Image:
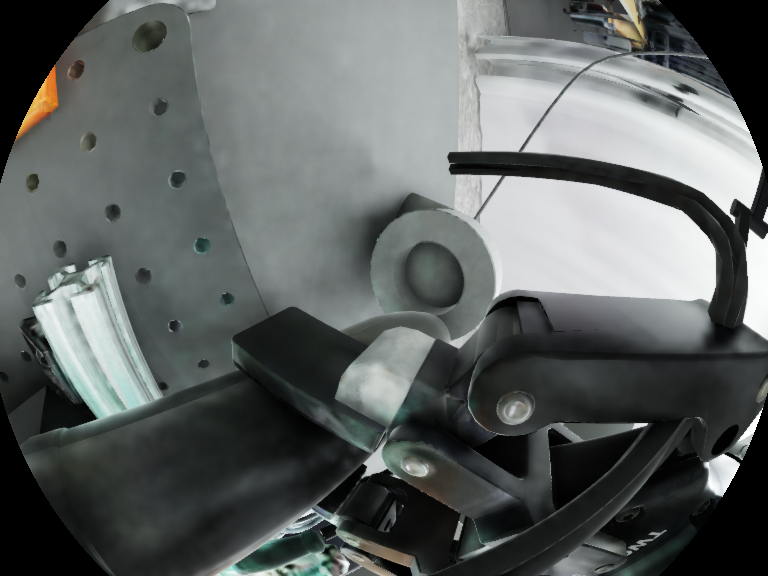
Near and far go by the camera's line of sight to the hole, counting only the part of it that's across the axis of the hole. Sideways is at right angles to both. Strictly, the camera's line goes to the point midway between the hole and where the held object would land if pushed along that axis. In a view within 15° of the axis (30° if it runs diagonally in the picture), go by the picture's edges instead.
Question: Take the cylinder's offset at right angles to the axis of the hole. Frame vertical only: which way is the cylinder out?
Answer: Toward the bottom
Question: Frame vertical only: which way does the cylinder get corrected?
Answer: Toward the top
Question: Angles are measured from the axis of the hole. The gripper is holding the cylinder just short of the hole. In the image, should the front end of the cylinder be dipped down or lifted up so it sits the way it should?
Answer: up
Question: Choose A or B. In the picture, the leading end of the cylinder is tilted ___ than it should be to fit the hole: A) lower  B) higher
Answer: A
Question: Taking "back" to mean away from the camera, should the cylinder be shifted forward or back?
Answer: forward
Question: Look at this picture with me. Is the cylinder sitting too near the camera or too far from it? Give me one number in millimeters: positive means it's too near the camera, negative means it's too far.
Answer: -16.5 mm
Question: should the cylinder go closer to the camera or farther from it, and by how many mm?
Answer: closer to the camera, 16.5 mm
